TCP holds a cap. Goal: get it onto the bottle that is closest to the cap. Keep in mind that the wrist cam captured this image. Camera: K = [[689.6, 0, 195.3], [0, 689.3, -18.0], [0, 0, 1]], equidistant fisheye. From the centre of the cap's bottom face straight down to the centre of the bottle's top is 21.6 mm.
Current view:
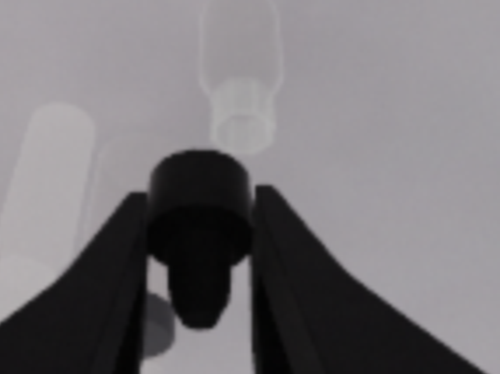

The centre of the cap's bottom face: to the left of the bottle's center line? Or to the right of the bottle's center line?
left

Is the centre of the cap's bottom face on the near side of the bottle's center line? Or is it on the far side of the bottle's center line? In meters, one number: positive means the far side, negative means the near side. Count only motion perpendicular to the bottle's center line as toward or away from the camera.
-0.0077

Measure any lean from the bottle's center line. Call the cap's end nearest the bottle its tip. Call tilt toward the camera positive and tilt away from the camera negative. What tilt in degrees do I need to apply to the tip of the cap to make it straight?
+3°
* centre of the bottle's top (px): [242, 133]
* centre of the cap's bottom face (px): [199, 185]
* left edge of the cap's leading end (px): [147, 185]
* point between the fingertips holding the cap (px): [200, 218]
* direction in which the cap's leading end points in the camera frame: [0.02, -0.48, 0.88]
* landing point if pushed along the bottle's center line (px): [202, 106]
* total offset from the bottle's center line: 0.0113 m
